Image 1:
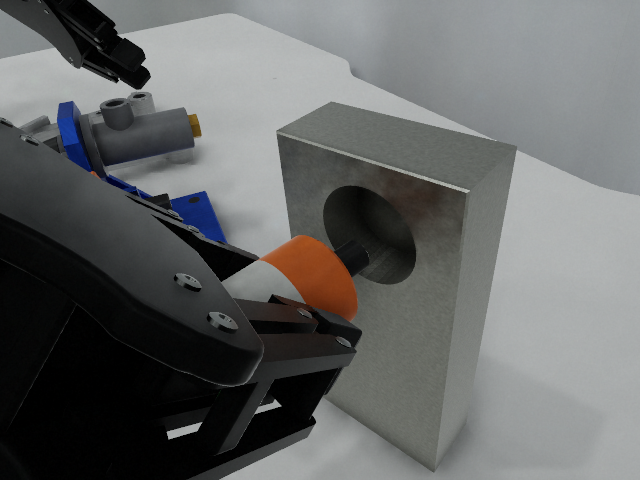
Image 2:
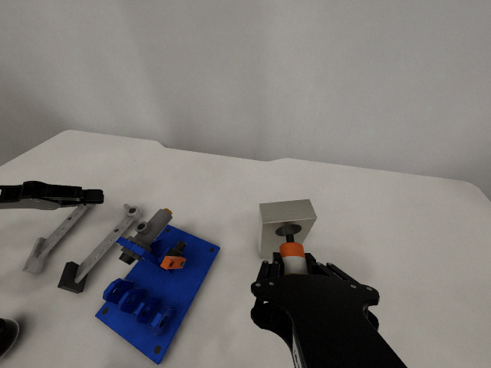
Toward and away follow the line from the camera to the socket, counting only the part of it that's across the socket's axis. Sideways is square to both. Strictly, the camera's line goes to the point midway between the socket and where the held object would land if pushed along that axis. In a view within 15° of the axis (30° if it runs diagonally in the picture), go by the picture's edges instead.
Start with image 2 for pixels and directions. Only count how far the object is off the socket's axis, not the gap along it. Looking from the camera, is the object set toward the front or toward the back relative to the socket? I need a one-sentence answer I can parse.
It is set toward the back.
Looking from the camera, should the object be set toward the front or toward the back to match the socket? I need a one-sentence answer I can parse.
It should be set toward the front.
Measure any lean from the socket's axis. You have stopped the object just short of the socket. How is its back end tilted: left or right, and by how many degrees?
Left, 7.7°
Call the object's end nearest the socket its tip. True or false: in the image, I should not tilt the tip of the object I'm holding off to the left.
False
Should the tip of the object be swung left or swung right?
It should be swung left.
